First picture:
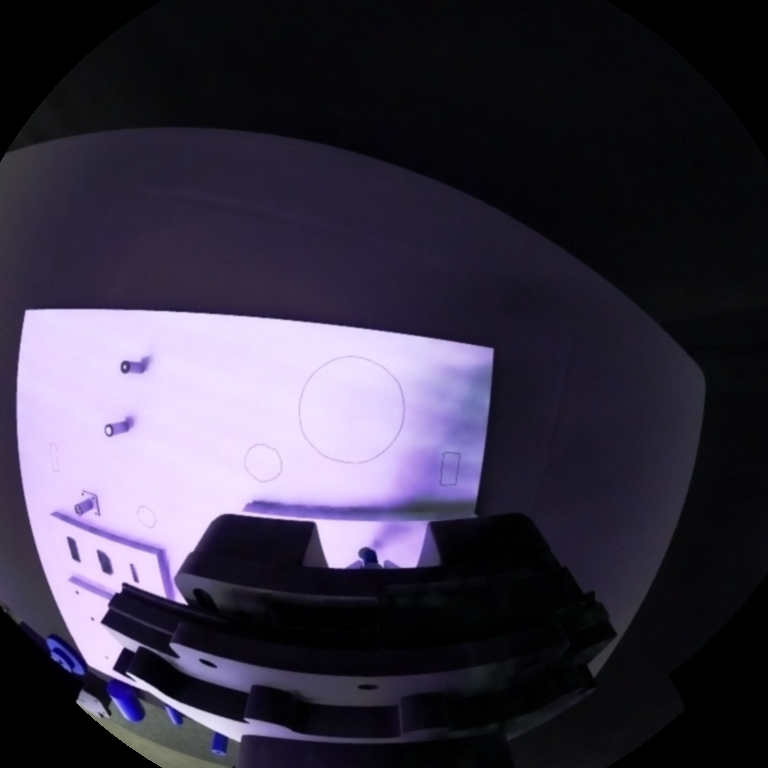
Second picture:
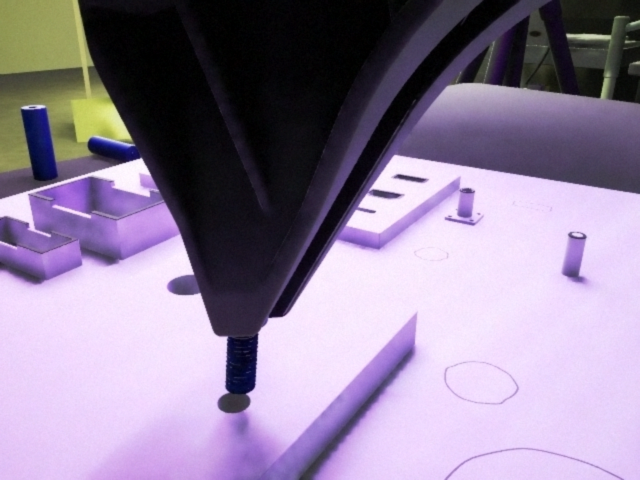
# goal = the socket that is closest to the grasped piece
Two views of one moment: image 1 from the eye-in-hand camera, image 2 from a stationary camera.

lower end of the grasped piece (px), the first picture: (369, 554)
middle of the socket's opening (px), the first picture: (365, 553)
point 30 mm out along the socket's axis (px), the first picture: (374, 581)
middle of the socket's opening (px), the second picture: (233, 402)
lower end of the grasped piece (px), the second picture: (240, 386)
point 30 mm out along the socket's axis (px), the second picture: (228, 306)
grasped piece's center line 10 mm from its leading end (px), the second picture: (241, 353)
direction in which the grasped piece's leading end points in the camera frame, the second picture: [-0.09, 0.93, 0.34]
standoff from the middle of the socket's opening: 7.0 mm
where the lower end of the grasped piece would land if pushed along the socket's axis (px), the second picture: (241, 408)
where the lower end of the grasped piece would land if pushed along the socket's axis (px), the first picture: (367, 548)
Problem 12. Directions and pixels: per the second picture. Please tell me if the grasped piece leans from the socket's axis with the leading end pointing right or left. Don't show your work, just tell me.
left
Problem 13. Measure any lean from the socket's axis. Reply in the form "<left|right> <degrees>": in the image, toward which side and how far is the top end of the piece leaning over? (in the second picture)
right 5
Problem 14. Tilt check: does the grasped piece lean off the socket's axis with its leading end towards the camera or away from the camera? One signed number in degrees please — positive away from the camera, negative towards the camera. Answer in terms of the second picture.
-2
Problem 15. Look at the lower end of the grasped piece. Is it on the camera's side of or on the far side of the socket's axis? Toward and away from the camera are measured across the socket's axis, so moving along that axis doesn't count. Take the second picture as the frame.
camera's side
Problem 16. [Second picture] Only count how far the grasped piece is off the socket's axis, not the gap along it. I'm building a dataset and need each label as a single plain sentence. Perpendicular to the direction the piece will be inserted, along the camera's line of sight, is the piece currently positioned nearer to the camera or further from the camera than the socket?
It is positioned nearer to the camera.
